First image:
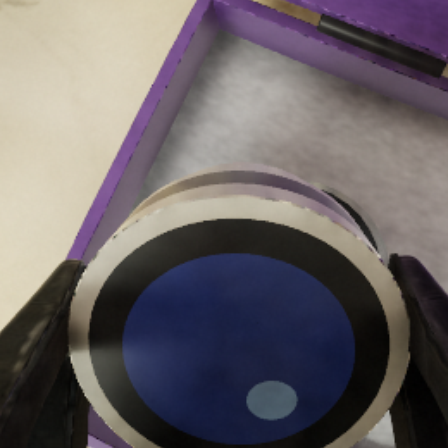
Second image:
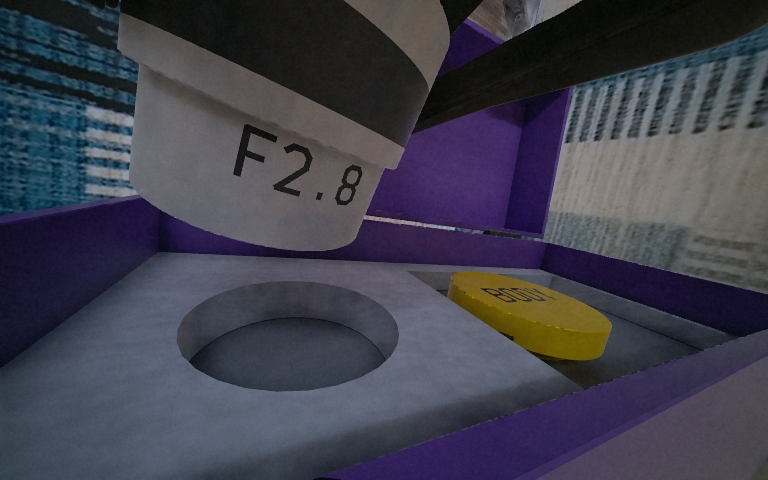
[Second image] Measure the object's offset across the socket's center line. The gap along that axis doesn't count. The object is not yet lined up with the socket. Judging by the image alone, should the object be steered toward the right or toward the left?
Toward the right
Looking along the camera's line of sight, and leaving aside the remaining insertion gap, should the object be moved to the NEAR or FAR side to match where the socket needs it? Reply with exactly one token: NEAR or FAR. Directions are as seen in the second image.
FAR
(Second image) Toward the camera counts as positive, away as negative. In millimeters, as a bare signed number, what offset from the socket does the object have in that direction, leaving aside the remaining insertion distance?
1
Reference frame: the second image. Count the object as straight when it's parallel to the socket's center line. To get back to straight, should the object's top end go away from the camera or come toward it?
Away
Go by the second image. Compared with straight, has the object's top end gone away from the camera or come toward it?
Toward
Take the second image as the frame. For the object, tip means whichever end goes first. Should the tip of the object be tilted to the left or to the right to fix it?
The tip should be tilted to the right.
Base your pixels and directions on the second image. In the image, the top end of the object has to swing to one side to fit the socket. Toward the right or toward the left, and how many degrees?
Toward the left, 10°
